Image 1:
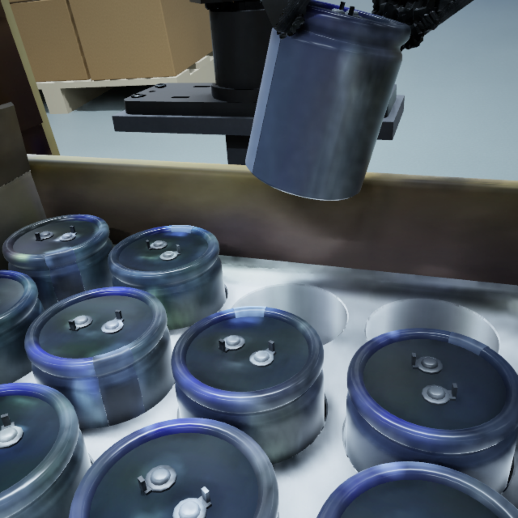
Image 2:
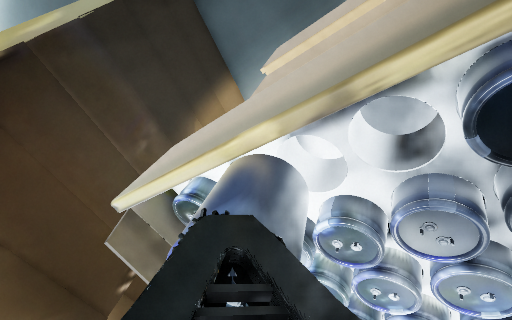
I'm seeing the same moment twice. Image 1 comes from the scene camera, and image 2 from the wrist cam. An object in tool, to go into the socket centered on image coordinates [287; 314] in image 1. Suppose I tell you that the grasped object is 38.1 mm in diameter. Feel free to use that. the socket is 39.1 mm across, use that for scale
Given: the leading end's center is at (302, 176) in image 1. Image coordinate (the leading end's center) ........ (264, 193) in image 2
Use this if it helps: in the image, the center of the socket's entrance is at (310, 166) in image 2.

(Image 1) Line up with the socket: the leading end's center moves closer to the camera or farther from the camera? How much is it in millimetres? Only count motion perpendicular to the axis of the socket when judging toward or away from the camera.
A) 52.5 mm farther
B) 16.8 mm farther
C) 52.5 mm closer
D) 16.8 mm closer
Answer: D
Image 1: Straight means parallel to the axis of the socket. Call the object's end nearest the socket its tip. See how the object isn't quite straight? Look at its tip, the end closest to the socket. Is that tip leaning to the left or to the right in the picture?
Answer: Left
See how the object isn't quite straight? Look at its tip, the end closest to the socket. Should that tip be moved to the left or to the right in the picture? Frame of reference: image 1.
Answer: Right
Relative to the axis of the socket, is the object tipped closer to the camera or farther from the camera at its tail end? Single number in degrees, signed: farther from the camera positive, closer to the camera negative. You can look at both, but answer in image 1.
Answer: -0.4
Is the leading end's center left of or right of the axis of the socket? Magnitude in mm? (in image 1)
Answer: 6.3 mm right
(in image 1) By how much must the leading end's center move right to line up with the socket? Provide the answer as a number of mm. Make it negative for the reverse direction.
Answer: -6.3
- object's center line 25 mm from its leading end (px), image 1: (322, 99)
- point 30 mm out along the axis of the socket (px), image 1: (284, 234)
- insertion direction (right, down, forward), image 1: [0.06, 0.88, 0.48]
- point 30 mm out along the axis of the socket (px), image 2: (293, 203)
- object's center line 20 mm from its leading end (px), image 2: (252, 222)
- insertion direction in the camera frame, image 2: [0.40, -0.58, 0.71]
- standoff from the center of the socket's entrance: 42.4 mm
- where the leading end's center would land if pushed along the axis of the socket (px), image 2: (294, 139)
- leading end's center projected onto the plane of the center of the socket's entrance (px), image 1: (305, 287)
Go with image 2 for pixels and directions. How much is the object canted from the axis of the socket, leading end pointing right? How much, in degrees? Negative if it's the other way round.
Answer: -5.5
